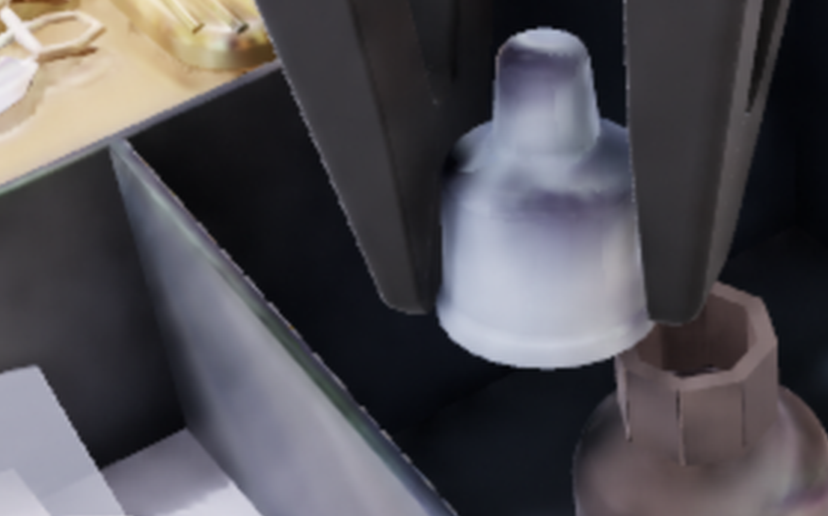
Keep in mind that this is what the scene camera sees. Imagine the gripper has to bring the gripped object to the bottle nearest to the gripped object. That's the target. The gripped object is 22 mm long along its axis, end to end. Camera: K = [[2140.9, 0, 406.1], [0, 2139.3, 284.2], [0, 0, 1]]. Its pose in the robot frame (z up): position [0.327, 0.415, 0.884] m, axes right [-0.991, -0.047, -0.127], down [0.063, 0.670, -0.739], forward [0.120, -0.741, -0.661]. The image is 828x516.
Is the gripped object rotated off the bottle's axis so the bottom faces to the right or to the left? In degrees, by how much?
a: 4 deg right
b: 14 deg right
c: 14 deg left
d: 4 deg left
d
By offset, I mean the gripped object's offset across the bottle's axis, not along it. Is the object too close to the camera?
Yes.
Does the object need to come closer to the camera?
No.
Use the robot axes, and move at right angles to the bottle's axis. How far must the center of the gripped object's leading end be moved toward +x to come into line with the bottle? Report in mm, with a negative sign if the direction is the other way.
-10.9
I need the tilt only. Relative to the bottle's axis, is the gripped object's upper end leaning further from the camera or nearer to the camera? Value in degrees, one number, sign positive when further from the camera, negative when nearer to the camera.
11
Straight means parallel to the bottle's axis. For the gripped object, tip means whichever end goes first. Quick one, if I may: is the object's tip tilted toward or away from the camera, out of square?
Toward
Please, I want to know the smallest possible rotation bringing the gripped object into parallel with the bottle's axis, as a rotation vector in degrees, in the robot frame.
[-11, 4, 0]
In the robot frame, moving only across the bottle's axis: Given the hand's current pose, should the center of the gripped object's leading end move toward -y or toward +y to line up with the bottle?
-y
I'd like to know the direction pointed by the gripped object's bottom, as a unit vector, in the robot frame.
[0.06, 0.20, -0.98]
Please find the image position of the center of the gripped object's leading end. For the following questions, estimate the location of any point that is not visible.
(546, 309)
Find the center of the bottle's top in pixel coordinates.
(694, 333)
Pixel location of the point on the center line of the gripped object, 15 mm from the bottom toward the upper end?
(543, 130)
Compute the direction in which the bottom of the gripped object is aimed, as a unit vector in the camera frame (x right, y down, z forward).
[0.05, 0.86, 0.51]
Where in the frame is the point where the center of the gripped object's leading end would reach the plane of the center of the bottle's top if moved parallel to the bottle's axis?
(553, 370)
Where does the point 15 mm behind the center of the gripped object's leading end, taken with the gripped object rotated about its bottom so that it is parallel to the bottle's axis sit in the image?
(529, 153)
